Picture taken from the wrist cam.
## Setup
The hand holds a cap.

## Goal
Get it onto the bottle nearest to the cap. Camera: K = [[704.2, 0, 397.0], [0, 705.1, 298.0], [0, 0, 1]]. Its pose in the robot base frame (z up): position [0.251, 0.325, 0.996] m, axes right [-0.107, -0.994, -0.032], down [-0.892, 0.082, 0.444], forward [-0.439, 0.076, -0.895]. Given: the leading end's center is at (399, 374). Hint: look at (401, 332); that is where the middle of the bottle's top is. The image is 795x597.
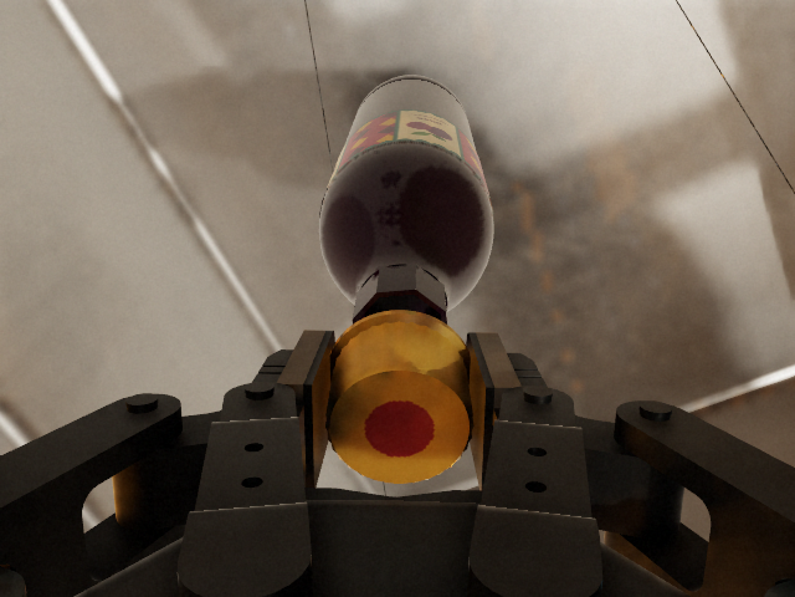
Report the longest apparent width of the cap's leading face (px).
146

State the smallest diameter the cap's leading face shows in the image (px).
123

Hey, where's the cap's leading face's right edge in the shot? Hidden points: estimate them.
(472, 377)

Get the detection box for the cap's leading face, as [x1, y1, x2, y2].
[327, 310, 473, 433]

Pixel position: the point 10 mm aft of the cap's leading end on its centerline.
(399, 400)

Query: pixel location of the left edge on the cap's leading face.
(326, 371)

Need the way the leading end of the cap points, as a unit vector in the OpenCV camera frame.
[0.01, -0.45, 0.89]

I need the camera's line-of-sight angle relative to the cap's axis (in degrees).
33.2

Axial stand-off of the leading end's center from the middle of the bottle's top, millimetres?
25.9 mm

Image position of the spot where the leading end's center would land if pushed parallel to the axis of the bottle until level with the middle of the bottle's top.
(402, 320)

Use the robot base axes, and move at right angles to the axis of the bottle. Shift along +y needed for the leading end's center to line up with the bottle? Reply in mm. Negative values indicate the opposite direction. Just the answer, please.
0.8

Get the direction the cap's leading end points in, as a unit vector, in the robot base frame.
[0.01, 0.02, -1.00]

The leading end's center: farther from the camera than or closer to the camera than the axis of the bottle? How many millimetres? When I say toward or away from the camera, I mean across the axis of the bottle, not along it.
3.7 mm closer

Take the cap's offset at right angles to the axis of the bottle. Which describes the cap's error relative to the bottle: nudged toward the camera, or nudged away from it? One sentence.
It's nudged toward the camera.

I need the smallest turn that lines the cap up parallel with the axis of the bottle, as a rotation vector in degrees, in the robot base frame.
[-1, 1, 0]

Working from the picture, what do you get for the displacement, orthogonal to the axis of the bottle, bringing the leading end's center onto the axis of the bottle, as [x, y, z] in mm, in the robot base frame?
[-3.6, 0.8, 0.0]

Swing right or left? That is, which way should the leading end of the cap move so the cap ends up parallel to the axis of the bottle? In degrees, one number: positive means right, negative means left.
1.4
